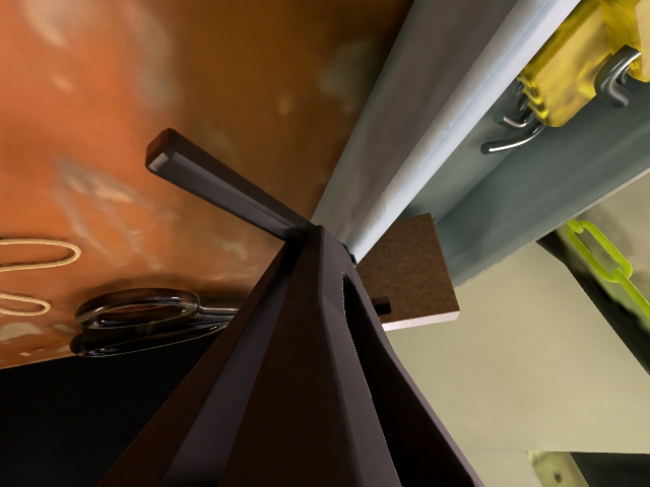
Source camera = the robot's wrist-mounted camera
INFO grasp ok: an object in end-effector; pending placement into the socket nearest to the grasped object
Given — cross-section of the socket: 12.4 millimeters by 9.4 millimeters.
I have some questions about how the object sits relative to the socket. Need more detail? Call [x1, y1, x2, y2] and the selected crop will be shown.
[230, 190, 410, 370]
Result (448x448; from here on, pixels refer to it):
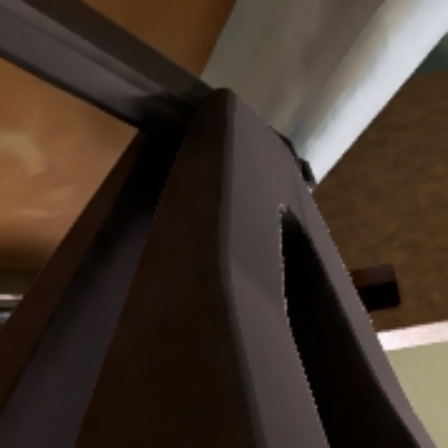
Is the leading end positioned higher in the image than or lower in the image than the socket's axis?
higher
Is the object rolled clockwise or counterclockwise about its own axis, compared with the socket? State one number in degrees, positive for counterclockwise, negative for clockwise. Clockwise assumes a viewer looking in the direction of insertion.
12
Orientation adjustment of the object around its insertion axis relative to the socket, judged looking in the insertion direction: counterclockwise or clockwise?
clockwise
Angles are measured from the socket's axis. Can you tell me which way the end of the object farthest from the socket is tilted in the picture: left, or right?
Left
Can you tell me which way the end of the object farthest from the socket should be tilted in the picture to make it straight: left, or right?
Right
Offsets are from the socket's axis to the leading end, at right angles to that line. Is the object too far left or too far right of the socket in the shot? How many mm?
Left, 1.1 mm
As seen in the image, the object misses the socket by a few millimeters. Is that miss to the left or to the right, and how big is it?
To the left, 1.1 mm
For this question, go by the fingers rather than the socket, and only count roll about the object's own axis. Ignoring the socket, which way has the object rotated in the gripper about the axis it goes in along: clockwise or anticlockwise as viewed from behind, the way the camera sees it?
anticlockwise
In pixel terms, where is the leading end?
(278, 181)
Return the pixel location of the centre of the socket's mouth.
(368, 289)
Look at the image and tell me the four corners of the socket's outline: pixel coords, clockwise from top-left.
(337, 273), (392, 262), (401, 306), (344, 316)
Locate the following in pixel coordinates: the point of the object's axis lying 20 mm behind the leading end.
(200, 137)
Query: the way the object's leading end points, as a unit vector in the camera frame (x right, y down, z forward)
[0.51, 0.31, 0.80]
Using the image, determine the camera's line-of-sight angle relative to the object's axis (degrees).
32
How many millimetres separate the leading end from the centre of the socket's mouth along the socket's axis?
Hard to tell when looking along the axis: about 55 to 72 mm. A look from the side would settle it.
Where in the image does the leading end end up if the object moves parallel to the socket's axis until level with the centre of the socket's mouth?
(362, 269)
